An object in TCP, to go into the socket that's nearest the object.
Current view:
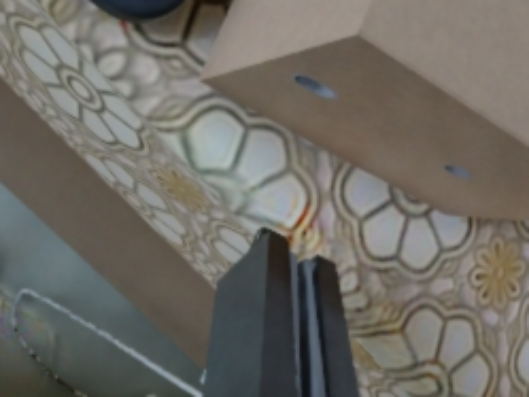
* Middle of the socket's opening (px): (314, 86)
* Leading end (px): (275, 231)
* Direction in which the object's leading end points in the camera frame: [0.37, -0.90, 0.23]
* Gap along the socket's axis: 28.3 mm
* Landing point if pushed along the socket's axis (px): (327, 100)
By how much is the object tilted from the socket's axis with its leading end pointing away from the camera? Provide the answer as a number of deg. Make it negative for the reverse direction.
0
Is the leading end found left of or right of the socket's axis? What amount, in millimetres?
Right, 3.3 mm
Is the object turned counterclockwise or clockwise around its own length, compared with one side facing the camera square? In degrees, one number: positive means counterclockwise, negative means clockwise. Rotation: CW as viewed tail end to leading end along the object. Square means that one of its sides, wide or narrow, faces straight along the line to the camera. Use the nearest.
-27
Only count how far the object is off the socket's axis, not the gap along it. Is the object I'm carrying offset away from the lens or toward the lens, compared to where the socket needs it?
It's offset away from the lens.
